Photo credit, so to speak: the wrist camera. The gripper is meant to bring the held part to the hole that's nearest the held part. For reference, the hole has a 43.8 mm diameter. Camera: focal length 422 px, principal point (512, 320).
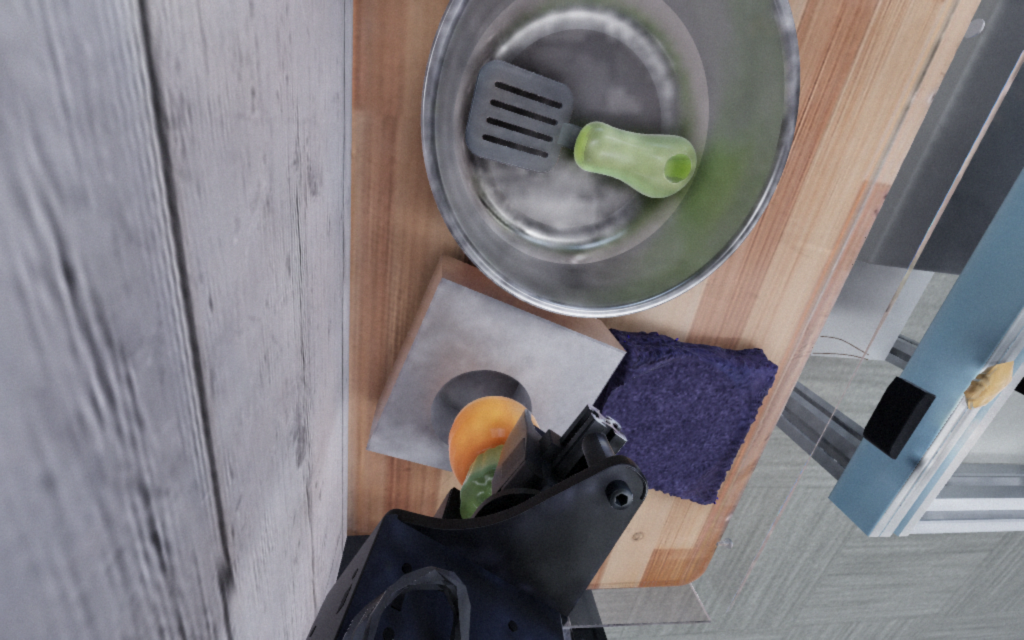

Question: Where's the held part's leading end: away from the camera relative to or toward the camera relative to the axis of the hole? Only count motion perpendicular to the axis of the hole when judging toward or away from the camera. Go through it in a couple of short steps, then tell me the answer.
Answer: Leading end at (493, 432), hole at (482, 413)
Gap along the axis ≈ 1.9 mm
Pushed straight in, it lands at (492, 429)
Its miss has a component of 17.1 px away from the camera
Scale that way ≈ 1.85 px/mm
Offset = 17.1 / 1.85 = 9.2 mm
=> away
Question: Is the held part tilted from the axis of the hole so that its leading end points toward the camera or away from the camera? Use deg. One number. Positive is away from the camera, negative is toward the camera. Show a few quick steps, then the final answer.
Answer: Leading end at (493, 432)
20 mm back along its center line: (498, 459)
If it were straight, that would be at (498, 465)
The difference has a component of 5.2 px toward the camera
At about 1.94 px/mm, that's 5.2 / 1.94 = 2.7 mm
Its tail end leans asin(2.7 / 20) = 8° that way, so its leading end points away from the camera
=> 8
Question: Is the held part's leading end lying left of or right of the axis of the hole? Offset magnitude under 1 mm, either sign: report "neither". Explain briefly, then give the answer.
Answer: Leading end at (493, 432), hole at (482, 413)
Gap along the axis ≈ 1.9 mm
Pushed straight in, it lands at (492, 429)
Its miss has a component of 8.2 px right
Scale that way ≈ 2.31 px/mm
Offset = 8.2 / 2.31 = 3.5 mm
=> right
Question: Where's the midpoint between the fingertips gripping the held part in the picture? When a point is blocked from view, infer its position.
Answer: (500, 468)
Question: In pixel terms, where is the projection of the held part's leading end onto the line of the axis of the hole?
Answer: (482, 416)
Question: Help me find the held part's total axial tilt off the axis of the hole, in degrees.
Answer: 8 degrees
